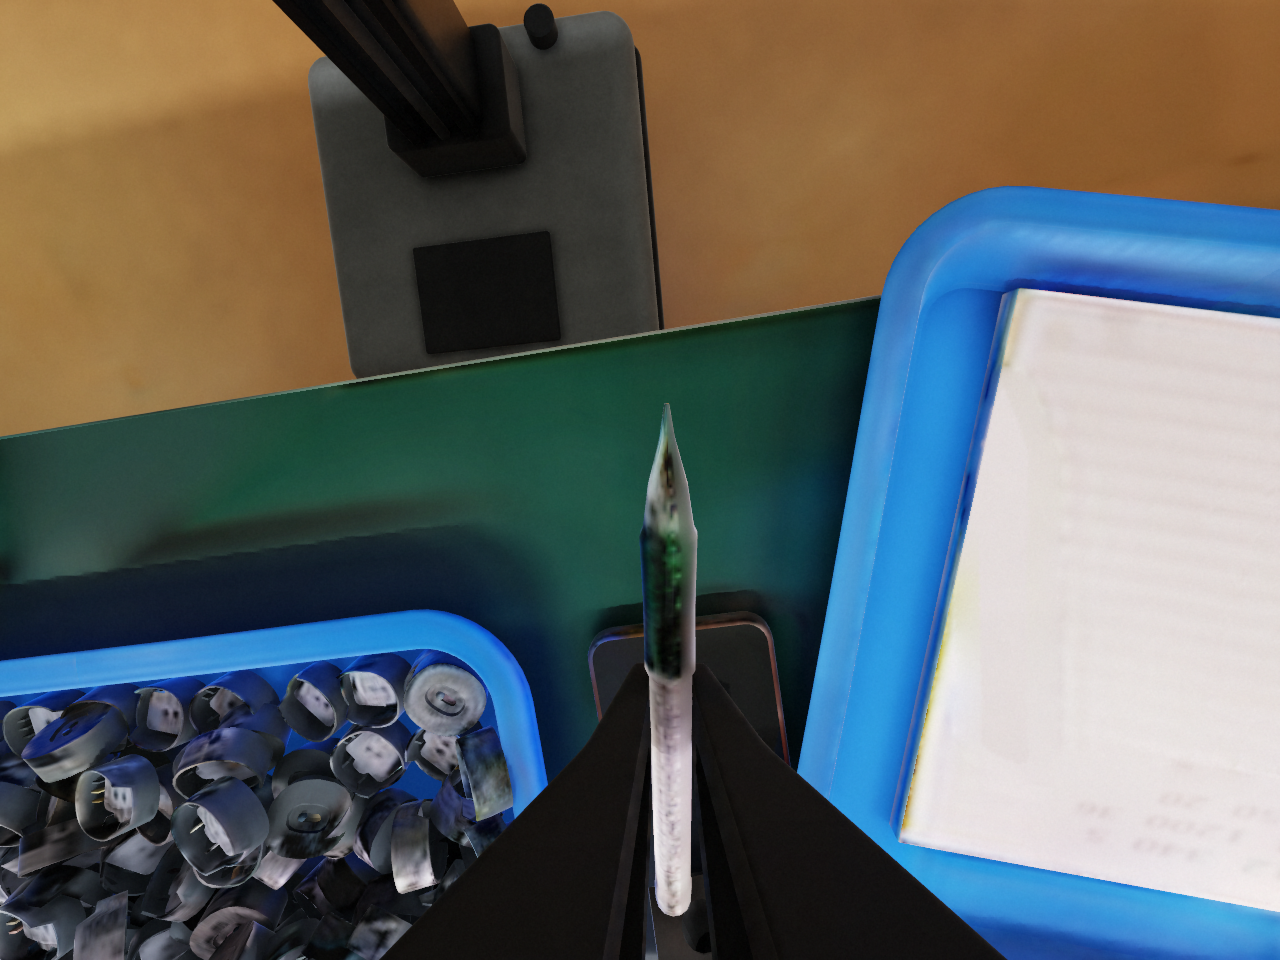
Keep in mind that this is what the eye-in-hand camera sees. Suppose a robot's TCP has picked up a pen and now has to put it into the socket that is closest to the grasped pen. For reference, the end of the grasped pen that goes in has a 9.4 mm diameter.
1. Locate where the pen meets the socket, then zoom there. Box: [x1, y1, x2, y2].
[580, 770, 770, 960]
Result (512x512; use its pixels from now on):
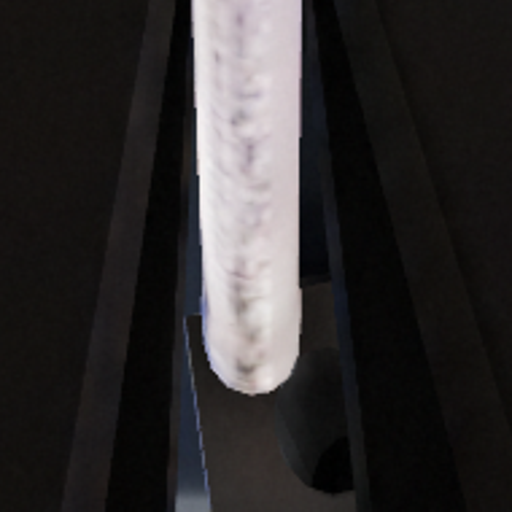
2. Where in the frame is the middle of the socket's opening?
(330,418)
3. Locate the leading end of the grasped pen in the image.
(251,346)
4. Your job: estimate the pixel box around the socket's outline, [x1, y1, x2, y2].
[274, 347, 387, 494]
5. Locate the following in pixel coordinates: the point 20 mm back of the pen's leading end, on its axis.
(250,223)
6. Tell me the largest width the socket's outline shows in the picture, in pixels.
147
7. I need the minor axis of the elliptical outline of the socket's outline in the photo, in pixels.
113
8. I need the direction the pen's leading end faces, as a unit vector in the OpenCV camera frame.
[0.03, 0.90, 0.44]
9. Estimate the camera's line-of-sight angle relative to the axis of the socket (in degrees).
13
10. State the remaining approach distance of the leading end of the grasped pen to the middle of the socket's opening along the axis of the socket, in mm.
Can't tell exactly when looking along the axis: probably 0 to 12 mm. A side view would settle it.
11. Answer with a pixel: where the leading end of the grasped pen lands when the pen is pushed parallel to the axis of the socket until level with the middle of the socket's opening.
(263,374)
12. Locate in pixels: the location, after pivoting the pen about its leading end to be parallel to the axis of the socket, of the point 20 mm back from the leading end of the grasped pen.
(220,278)
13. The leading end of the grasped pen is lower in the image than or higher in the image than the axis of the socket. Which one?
Higher
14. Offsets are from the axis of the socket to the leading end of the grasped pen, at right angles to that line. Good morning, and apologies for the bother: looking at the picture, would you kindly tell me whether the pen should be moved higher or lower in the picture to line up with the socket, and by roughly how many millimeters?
Lower, by 4 mm
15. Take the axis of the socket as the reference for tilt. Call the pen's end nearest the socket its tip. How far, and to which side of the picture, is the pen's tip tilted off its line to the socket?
8° to the left
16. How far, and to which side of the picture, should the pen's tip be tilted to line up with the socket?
8° to the right
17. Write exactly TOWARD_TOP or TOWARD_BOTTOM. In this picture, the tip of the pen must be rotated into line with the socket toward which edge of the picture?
TOWARD_TOP
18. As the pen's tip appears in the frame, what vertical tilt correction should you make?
Tip tilted up
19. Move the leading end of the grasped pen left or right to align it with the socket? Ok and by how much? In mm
6 mm right
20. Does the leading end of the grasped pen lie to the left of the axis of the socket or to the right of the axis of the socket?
Left
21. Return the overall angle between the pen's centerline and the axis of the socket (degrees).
14
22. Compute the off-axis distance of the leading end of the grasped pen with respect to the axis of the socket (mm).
7
